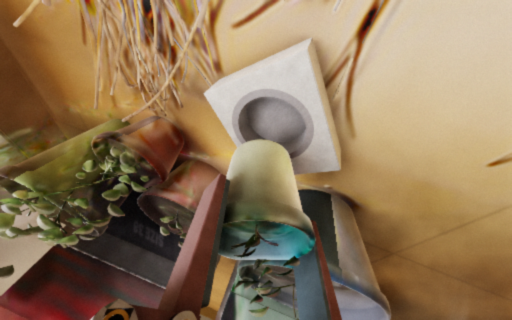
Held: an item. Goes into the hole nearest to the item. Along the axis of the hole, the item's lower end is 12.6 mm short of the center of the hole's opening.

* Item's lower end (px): [261, 160]
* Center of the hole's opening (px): [270, 129]
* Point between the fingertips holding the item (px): [264, 199]
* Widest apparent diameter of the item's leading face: 56 px
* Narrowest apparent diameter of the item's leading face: 39 px
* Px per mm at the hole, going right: 1.2
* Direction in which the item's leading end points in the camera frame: [0.04, -0.71, 0.70]
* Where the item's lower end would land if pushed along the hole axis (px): [264, 150]

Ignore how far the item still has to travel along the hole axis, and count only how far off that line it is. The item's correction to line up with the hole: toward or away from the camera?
Toward

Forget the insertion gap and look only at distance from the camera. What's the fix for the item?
Move it toward the camera.
